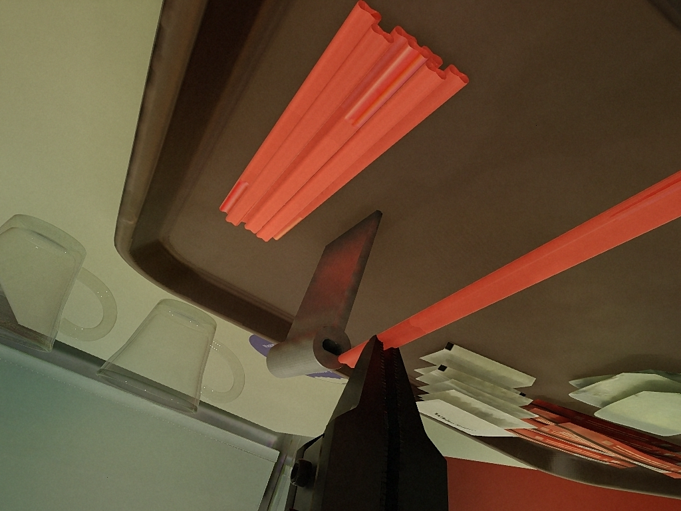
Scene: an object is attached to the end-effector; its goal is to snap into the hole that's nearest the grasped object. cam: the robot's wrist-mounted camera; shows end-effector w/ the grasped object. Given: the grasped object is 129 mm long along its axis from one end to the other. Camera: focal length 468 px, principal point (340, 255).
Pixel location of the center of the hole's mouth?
(332, 347)
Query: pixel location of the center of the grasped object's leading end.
(347, 361)
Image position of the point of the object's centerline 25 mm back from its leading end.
(384, 342)
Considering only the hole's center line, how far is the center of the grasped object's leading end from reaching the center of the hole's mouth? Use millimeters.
2.0 mm
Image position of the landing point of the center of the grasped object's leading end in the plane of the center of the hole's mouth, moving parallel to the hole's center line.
(344, 362)
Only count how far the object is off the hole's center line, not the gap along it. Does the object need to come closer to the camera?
Yes.
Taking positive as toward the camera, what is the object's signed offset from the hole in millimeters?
-3.1 mm
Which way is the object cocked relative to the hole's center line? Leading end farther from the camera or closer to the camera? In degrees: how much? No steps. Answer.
0 deg
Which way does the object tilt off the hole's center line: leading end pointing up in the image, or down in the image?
Down
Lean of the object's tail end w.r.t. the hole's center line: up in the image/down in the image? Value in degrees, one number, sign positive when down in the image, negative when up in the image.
-7
